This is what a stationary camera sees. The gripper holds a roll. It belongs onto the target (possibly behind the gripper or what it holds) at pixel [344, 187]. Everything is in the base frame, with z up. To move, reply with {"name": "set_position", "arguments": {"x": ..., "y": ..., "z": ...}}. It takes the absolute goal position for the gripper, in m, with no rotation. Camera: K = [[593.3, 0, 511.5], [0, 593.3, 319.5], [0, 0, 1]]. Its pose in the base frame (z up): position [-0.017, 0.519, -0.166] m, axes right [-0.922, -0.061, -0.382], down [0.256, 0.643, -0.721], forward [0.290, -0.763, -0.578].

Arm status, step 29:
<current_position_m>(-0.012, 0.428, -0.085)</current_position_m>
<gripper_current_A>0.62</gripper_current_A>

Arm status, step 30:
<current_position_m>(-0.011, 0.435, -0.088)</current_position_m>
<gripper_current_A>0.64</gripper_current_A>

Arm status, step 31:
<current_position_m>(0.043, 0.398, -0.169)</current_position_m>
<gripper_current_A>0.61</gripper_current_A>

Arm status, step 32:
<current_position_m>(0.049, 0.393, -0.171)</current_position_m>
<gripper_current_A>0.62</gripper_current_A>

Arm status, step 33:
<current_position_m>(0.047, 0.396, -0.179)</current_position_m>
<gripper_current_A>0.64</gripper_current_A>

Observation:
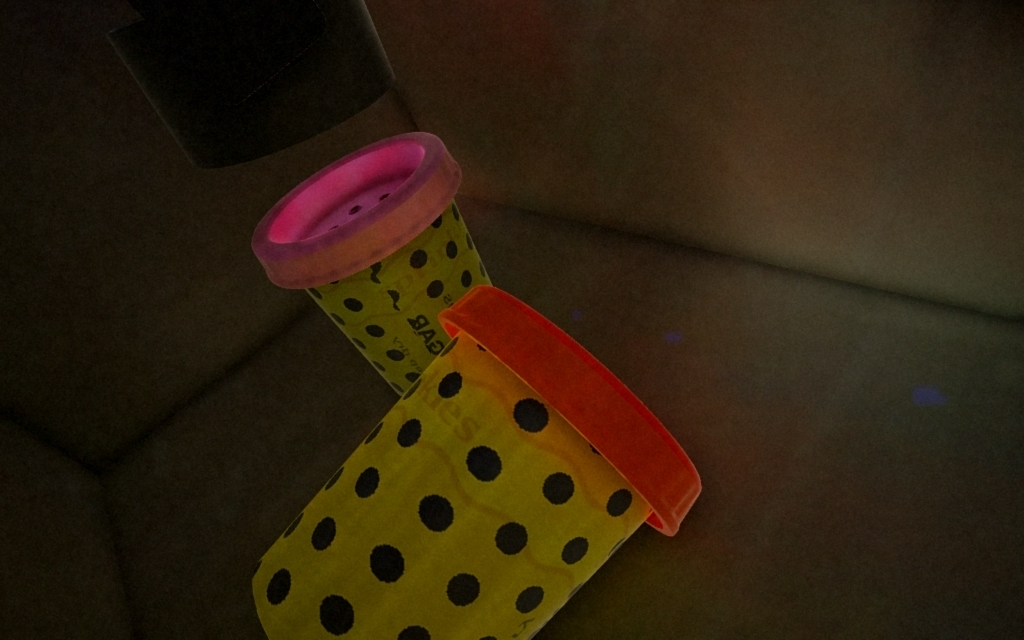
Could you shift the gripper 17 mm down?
{"name": "set_position", "arguments": {"x": 0.047, "y": 0.396, "z": -0.196}}
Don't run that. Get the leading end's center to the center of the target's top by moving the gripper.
{"name": "set_position", "arguments": {"x": 0.046, "y": 0.396, "z": -0.197}}
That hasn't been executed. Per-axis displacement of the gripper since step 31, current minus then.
(0.004, -0.002, -0.010)
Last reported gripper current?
0.64 A
